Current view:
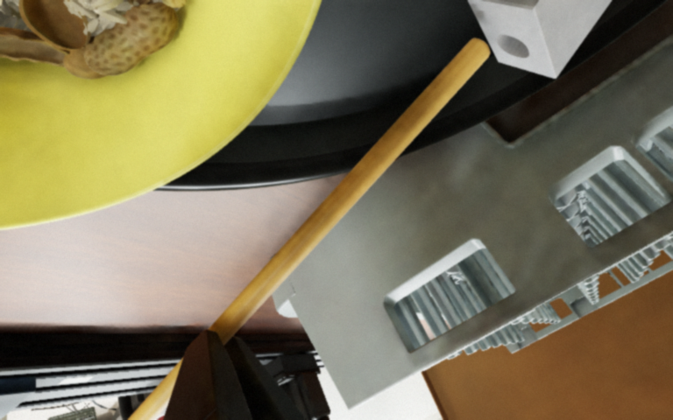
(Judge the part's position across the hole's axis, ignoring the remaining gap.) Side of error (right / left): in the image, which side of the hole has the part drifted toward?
Left
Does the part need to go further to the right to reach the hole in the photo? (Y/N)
Y
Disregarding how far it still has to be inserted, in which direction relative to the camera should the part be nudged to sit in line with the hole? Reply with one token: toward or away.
away
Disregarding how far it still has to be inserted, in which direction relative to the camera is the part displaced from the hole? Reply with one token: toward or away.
toward
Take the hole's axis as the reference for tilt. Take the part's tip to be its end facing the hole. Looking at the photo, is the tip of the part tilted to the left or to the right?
To the right.
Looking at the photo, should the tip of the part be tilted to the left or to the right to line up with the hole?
To the left.
